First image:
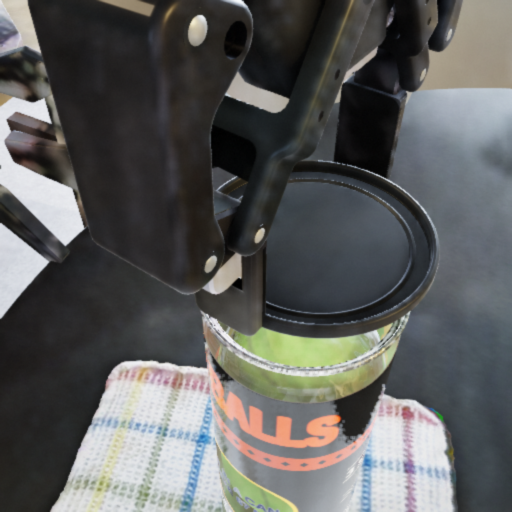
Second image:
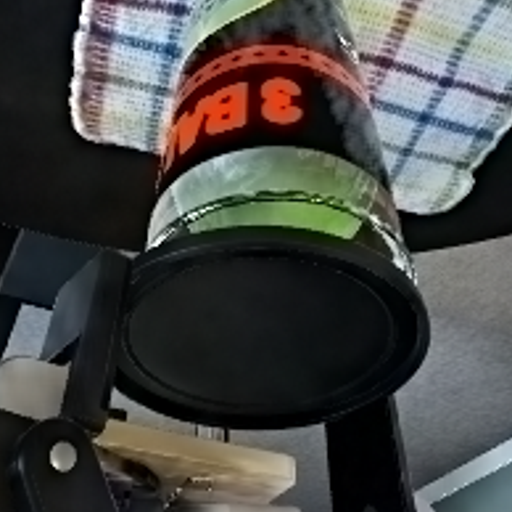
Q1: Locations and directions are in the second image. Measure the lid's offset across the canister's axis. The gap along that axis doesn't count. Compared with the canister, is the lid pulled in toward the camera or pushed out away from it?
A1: Pulled in
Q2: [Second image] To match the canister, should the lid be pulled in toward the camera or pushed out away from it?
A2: Pushed out
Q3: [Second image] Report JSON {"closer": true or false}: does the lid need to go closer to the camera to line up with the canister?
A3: {"closer": false}
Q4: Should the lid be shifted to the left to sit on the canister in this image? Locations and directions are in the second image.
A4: No
